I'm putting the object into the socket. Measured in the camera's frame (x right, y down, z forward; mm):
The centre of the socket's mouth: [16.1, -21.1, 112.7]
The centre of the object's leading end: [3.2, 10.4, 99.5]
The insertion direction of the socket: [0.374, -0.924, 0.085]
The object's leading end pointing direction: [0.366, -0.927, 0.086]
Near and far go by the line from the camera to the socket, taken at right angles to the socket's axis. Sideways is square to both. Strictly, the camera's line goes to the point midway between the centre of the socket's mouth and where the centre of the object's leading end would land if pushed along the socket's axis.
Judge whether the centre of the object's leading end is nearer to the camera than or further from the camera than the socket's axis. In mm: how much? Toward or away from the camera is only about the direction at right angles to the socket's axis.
Nearer, 10.3 mm

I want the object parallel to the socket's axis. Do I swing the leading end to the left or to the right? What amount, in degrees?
Right, 0.5 deg

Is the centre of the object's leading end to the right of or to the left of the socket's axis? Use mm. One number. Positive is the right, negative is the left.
+0.6
